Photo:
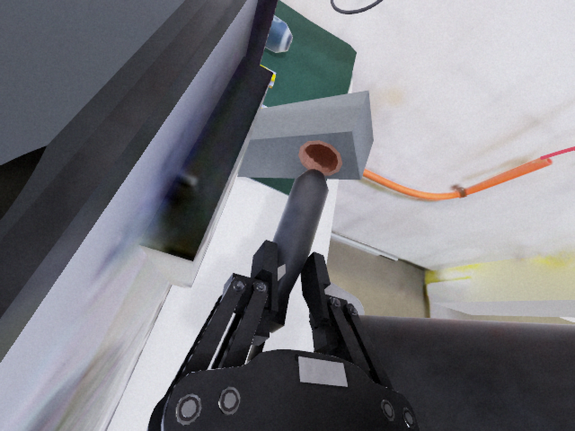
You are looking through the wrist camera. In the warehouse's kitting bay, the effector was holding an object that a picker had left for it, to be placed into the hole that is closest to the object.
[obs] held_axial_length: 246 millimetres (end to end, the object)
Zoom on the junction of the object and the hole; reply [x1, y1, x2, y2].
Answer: [220, 100, 420, 300]
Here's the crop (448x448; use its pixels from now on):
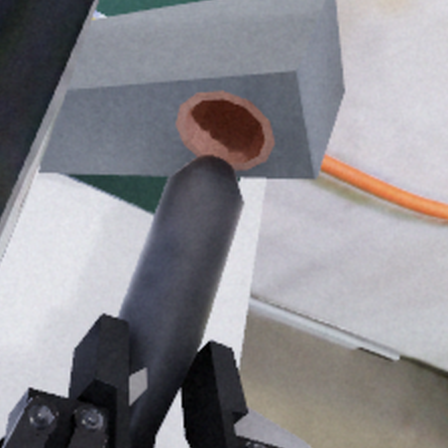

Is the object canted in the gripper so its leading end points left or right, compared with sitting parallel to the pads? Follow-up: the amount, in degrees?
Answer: 7 degrees right

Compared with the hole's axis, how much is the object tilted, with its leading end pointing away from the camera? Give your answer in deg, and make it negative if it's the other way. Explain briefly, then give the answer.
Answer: Leading end at (212, 170)
50 mm back along its center line: (162, 319)
If it were straight, that would be at (149, 308)
The difference has a component of 5.2 px away from the camera
At about 1.55 px/mm, that's 5.2 / 1.55 = 3.4 mm
Its back end leans asin(3.4 / 50) = 4° that way, so its leading end points toward the camera
Answer: -4

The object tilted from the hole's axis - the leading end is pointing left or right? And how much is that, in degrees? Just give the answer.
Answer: 5 degrees left

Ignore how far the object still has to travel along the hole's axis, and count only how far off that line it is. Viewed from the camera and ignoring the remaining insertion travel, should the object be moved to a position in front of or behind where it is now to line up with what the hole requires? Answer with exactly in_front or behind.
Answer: in_front

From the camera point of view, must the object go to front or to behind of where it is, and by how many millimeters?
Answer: To front, 8.9 mm
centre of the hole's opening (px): (223, 133)
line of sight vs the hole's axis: 45 degrees
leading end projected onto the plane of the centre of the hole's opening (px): (219, 154)
